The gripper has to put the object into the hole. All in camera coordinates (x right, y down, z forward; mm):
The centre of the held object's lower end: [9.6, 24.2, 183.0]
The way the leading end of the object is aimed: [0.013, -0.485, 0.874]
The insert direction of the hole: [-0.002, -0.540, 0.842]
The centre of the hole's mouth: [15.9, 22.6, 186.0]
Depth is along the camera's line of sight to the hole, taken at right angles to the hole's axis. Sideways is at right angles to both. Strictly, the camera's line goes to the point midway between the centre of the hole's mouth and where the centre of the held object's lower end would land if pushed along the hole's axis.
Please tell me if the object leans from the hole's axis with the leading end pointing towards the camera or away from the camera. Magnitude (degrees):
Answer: 4° away
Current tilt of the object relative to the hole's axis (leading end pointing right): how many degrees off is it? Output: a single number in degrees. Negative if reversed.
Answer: 0
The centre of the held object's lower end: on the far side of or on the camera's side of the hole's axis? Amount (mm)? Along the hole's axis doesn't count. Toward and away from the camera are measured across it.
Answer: 0.9 mm to the camera's side
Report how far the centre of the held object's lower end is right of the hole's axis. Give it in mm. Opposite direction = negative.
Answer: -6.3
